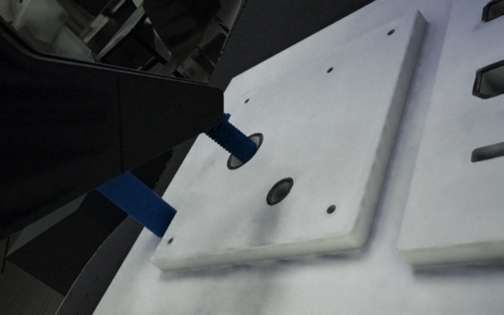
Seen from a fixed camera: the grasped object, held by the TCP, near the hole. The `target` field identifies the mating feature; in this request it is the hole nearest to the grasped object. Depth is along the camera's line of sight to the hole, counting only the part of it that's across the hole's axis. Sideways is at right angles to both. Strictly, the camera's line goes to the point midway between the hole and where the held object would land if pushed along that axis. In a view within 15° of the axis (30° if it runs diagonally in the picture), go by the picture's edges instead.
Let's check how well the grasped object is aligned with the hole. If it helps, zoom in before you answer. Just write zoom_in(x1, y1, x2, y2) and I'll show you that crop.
zoom_in(190, 90, 330, 230)
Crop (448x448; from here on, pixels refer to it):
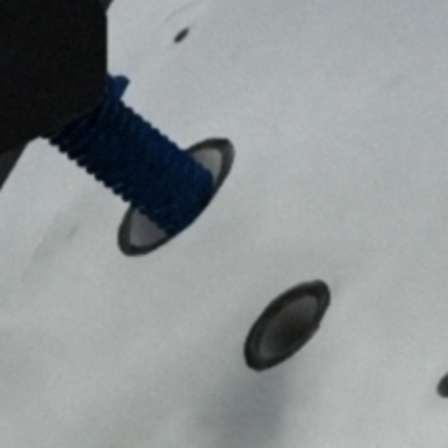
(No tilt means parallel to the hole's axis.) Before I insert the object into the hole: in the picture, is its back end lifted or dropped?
Dropped
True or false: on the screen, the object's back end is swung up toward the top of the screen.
False
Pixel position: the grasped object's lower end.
(189, 203)
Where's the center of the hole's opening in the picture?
(285, 324)
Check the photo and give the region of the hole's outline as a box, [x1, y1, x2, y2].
[255, 292, 317, 356]
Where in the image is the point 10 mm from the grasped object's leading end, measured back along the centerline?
(121, 149)
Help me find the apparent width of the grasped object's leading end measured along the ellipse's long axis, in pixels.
76
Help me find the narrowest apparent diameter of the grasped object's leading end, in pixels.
31
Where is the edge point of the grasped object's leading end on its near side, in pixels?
(201, 214)
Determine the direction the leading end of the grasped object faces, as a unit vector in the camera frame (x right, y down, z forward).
[0.72, 0.56, 0.41]
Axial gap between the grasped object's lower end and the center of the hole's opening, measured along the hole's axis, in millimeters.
18.7 mm
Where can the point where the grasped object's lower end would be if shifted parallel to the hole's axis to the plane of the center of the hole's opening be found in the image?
(299, 309)
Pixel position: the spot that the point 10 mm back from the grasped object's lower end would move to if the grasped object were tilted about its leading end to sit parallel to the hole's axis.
(127, 143)
